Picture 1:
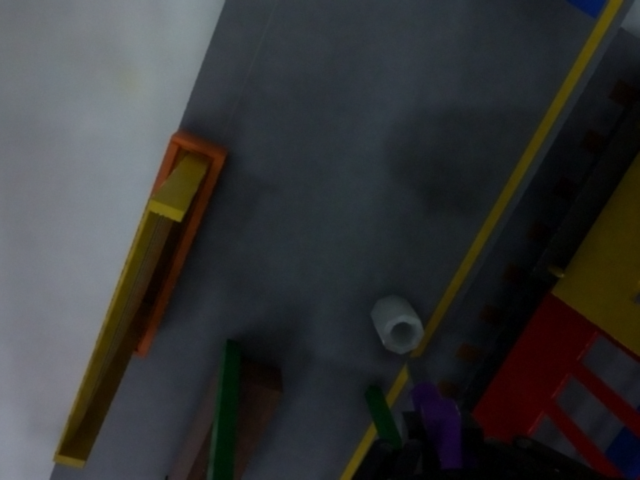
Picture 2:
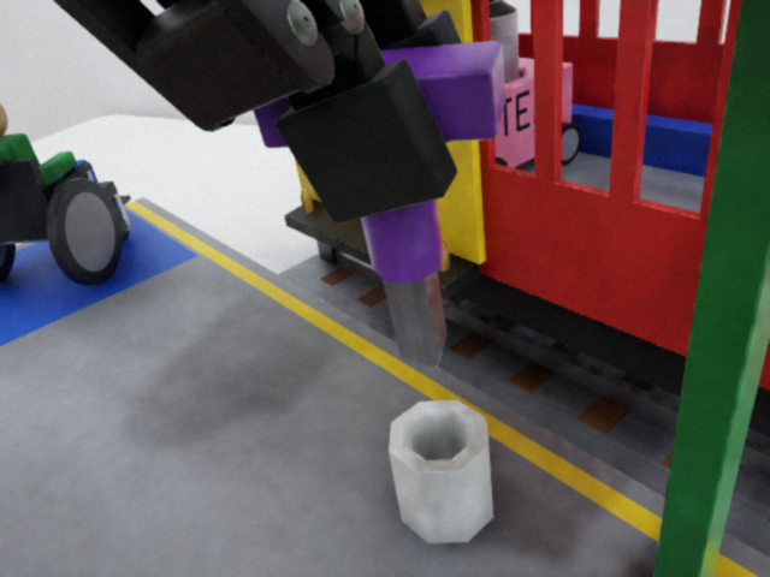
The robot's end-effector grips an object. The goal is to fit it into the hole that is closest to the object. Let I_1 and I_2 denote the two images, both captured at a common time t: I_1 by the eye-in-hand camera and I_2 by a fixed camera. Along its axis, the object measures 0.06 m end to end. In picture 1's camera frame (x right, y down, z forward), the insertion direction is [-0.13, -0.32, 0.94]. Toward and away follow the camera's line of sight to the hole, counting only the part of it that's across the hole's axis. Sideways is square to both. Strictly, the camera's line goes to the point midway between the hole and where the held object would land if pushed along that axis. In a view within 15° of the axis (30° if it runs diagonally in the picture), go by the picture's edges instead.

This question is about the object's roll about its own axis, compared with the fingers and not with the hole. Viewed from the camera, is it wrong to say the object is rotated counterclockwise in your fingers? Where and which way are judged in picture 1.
No
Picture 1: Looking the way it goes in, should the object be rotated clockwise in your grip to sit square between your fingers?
Yes
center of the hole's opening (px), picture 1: (403, 334)
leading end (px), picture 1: (413, 361)
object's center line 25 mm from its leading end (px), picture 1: (424, 395)
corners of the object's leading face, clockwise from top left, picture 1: (405, 356), (420, 354), (421, 366), (406, 368)
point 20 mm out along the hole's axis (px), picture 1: (415, 355)
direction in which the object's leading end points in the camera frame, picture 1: [-0.01, -0.33, 0.94]
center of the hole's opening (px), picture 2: (438, 433)
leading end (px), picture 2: (425, 356)
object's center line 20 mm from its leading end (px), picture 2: (411, 280)
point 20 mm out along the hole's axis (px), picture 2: (429, 364)
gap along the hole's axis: 0.0240 m
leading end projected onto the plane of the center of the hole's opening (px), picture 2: (436, 440)
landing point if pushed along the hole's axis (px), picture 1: (399, 335)
